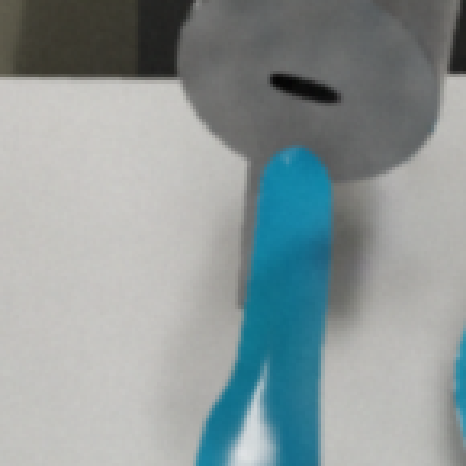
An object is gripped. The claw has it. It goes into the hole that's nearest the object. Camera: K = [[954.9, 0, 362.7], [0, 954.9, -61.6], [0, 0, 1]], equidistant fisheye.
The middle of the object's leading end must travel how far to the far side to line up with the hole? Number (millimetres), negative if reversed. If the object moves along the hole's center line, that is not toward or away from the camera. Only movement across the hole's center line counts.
-3.6
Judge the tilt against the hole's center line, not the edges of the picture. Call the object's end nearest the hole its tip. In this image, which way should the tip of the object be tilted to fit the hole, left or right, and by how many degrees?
Right, 9.2 degrees
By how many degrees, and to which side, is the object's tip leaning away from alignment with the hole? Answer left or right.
9.2 degrees, left
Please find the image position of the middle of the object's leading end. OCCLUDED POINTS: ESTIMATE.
[299, 150]
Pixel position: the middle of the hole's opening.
[304, 88]
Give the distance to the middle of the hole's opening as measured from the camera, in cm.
16.8 cm
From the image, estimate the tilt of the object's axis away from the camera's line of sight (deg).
45.8°
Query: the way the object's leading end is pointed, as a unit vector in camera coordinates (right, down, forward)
[0.02, -0.54, 0.84]
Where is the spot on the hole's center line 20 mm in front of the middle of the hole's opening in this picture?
[276, 168]
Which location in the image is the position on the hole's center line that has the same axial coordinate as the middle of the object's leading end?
[289, 131]
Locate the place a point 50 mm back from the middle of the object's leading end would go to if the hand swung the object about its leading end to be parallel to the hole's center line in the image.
[214, 399]
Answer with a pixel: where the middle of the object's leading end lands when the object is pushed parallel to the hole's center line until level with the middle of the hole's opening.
[313, 107]
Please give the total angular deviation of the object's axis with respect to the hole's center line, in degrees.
9.4°
